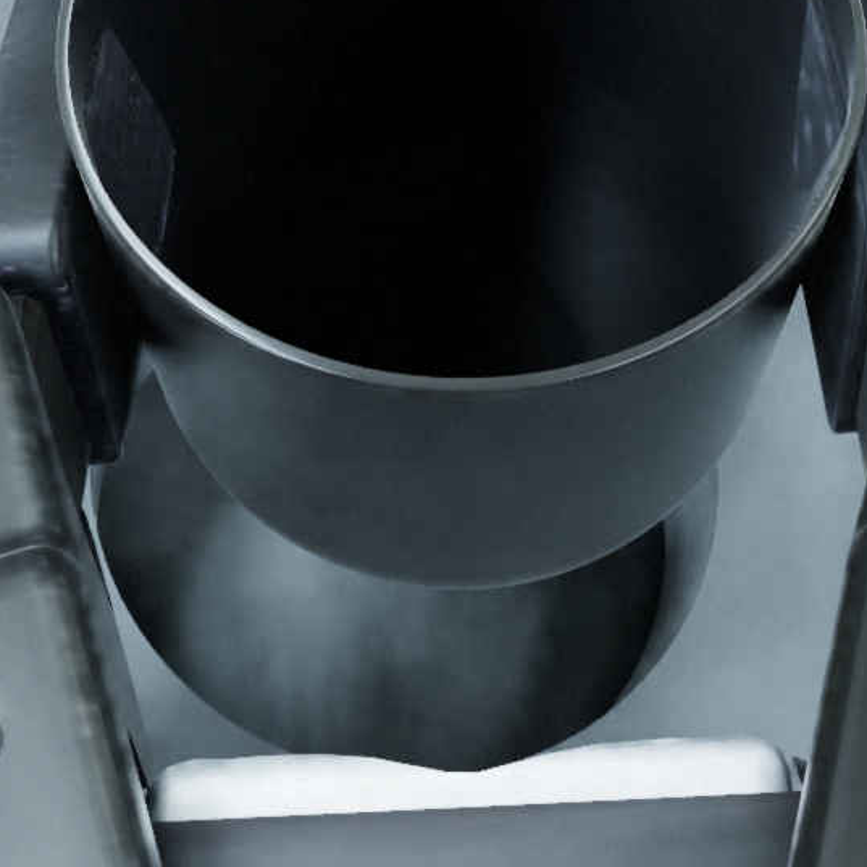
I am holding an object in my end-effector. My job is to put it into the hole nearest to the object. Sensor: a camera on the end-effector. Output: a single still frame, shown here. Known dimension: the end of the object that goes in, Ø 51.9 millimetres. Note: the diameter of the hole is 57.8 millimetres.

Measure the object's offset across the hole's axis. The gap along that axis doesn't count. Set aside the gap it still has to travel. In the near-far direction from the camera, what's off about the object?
It's too far from the camera.
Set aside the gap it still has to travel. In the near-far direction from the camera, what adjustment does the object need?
Move it nearer the camera.
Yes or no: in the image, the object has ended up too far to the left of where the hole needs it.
No
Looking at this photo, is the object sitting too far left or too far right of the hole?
It's sitting too far right.
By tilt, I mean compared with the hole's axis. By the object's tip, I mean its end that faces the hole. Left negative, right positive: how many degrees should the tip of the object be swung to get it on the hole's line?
-8°
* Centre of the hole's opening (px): (412, 451)
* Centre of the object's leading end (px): (459, 366)
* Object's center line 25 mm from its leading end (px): (461, 232)
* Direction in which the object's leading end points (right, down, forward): [-0.02, 0.50, 0.86]
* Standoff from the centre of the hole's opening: 4 mm
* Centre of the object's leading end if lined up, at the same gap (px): (418, 434)
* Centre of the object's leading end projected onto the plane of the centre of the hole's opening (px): (453, 384)
